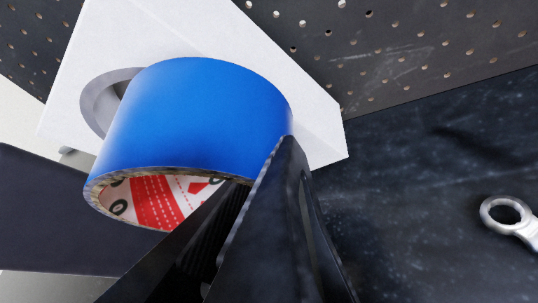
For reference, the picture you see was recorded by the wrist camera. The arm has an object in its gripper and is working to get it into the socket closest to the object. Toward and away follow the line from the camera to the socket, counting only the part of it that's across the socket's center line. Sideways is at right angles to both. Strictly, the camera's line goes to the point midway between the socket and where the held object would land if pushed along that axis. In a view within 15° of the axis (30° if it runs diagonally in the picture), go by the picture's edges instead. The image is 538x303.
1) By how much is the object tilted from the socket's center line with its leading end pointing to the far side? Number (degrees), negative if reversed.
0.9
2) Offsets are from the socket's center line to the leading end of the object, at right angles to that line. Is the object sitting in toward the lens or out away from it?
in
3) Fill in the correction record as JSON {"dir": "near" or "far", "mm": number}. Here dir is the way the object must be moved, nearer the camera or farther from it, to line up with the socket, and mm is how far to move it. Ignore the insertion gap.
{"dir": "far", "mm": 20}
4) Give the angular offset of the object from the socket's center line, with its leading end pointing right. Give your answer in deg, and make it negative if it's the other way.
0.2
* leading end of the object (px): (213, 124)
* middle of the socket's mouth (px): (179, 134)
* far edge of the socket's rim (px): (175, 166)
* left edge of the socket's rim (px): (94, 117)
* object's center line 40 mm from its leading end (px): (202, 195)
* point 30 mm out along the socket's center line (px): (167, 182)
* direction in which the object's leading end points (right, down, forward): [0.00, -0.85, 0.53]
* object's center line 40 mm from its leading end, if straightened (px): (202, 196)
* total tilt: 0.9°
